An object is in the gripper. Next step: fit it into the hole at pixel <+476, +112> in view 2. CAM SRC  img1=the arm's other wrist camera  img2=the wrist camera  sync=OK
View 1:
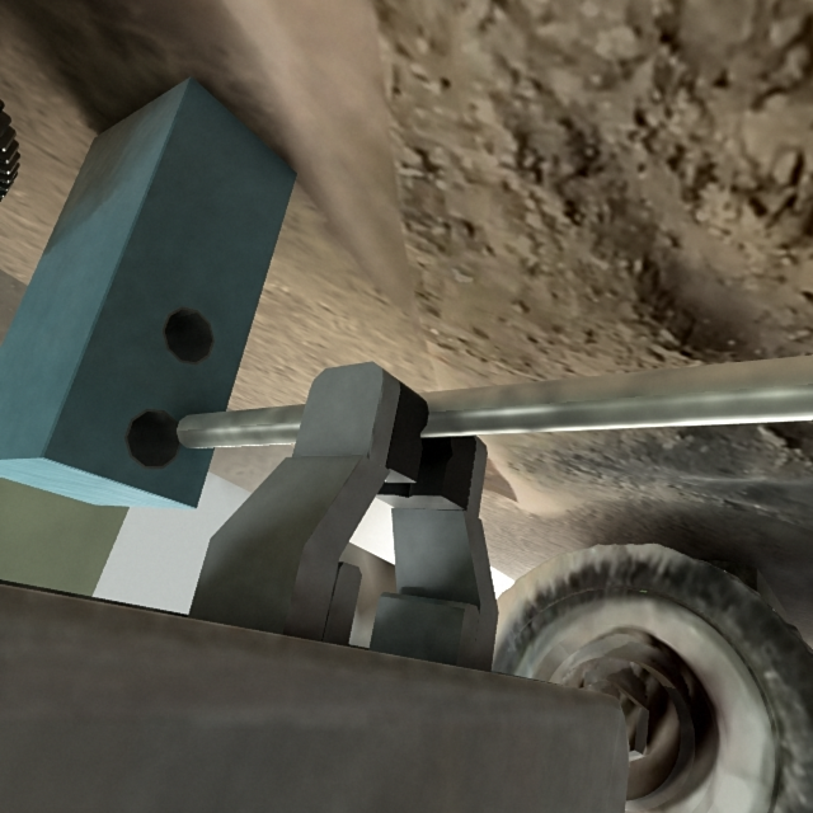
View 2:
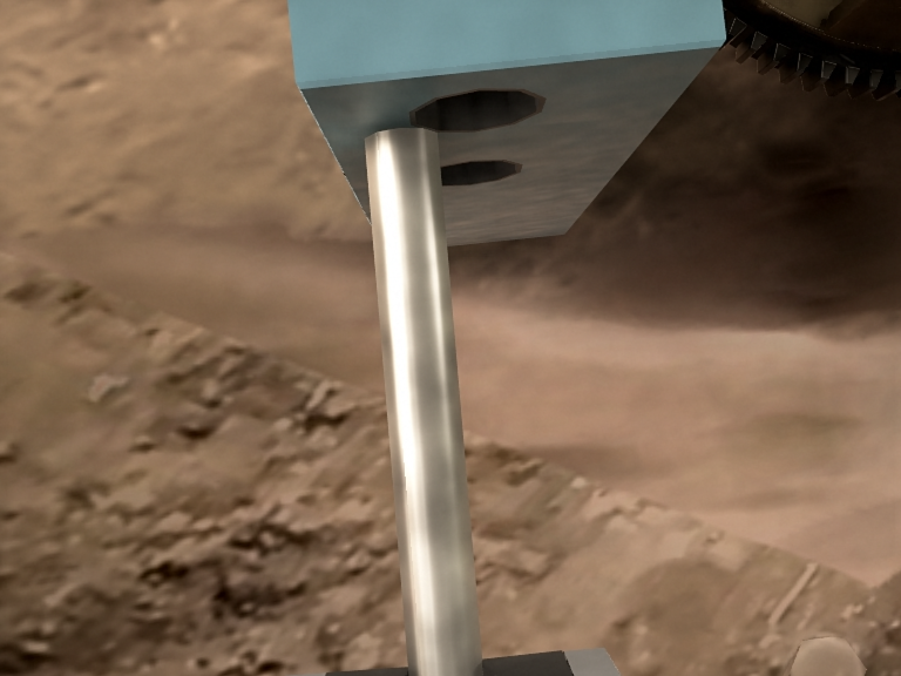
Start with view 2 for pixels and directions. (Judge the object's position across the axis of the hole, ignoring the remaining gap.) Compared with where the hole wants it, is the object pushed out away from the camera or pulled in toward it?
Pushed out
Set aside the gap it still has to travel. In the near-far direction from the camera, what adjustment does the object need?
Move it nearer the camera.
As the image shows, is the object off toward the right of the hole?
No
